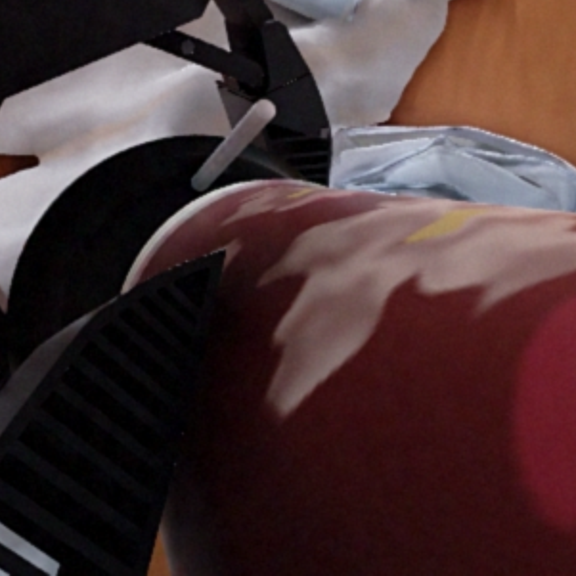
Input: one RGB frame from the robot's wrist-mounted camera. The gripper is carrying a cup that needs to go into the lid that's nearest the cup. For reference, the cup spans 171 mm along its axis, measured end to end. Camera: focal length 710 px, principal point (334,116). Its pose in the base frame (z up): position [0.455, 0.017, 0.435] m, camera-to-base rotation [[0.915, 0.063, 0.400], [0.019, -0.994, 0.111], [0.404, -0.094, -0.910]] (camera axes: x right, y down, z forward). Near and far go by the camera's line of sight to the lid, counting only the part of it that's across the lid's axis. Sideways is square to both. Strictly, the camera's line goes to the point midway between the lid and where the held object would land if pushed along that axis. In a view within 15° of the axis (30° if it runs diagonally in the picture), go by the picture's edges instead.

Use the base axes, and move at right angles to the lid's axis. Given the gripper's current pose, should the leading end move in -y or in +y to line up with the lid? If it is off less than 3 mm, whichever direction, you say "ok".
ok
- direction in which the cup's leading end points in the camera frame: [-0.44, -0.02, 0.90]

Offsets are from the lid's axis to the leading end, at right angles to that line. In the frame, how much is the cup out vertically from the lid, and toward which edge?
4.8 mm, toward the top edge

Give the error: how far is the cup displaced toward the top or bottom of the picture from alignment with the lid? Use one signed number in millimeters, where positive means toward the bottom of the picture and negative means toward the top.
-4.8 mm
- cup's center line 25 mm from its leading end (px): (303,358)

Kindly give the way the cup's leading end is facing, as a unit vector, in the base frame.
[-0.04, 0.11, -0.99]
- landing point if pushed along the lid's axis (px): (229,306)
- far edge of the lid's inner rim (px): (314,380)

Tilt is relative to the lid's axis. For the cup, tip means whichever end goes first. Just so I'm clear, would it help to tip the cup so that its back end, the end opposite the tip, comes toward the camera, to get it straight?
Yes

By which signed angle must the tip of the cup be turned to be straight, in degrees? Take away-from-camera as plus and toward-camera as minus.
+5°
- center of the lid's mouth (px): (205,314)

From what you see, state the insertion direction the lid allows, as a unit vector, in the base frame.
[0.00, 0.00, -1.00]

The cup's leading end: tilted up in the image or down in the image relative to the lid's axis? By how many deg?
4° up
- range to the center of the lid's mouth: 18.9 cm
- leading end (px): (259,322)

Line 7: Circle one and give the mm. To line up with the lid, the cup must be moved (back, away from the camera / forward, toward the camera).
Forward, toward the camera, 4.4 mm

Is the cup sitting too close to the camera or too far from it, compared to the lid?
Too far
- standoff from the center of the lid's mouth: 24.4 mm
